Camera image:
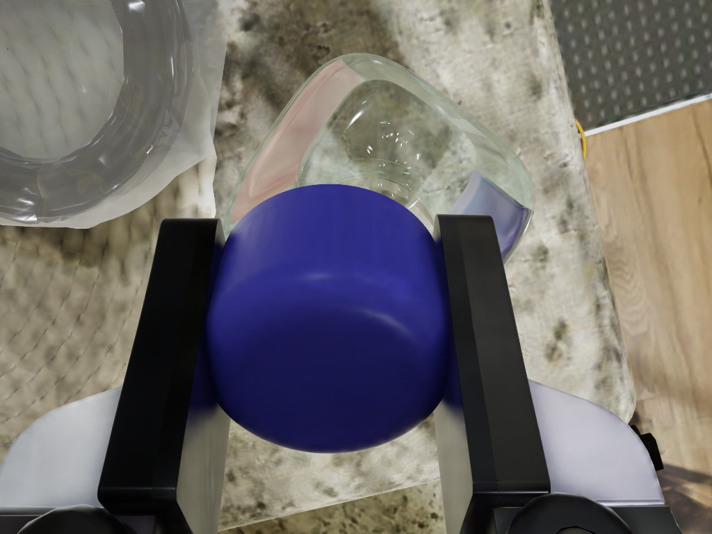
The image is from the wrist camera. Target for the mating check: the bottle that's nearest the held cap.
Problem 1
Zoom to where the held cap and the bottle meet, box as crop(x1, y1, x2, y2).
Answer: crop(120, 120, 530, 530)
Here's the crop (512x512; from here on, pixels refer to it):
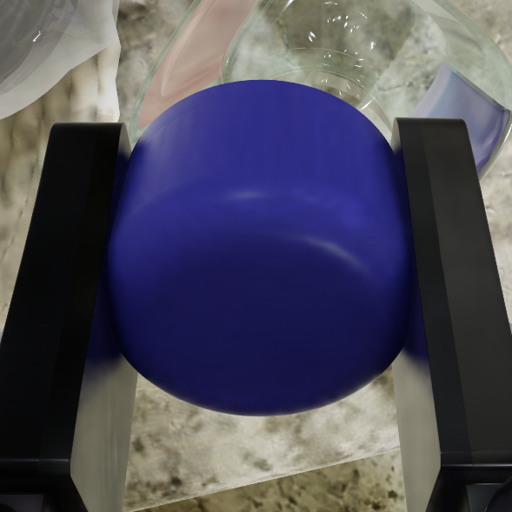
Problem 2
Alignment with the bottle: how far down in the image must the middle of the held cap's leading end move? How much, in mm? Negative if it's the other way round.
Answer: 0.5
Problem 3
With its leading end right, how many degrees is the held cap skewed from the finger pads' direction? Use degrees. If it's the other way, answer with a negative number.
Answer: 0
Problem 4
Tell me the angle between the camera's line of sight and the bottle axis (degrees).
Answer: 15°
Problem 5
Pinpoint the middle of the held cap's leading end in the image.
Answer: [263, 200]
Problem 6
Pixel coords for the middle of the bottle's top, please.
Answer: [302, 184]
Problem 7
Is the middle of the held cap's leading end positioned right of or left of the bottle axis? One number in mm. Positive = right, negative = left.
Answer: -3.7
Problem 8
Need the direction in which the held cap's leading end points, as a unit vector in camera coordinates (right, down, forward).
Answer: [-0.01, -0.59, 0.81]
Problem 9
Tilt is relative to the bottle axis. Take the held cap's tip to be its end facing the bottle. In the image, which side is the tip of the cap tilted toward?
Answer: Left
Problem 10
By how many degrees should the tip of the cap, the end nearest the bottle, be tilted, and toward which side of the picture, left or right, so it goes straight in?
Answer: 5° to the right
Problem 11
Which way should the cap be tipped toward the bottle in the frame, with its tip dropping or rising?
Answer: dropping
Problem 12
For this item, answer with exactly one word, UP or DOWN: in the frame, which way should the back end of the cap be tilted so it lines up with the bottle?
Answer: UP
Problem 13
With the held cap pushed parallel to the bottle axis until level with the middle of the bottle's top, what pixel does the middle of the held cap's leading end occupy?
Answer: [272, 180]
